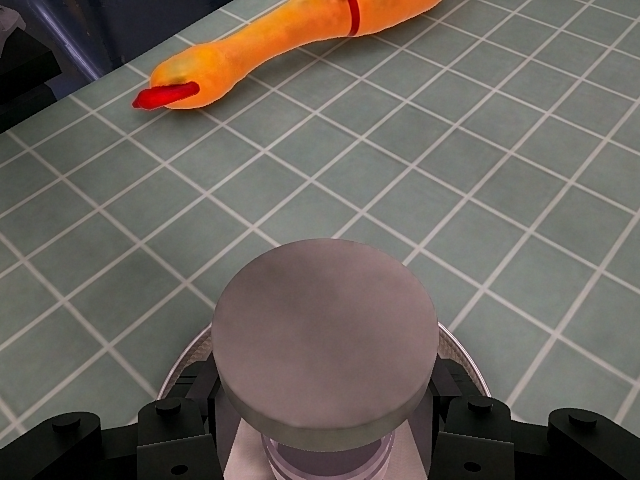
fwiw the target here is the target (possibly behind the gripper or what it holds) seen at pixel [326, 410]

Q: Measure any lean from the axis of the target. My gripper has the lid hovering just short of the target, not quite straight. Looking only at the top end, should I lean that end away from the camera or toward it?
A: Toward the camera.
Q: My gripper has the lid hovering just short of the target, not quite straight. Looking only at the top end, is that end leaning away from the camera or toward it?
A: Away from the camera.
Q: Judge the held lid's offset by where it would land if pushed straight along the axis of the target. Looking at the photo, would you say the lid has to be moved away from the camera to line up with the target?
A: Yes
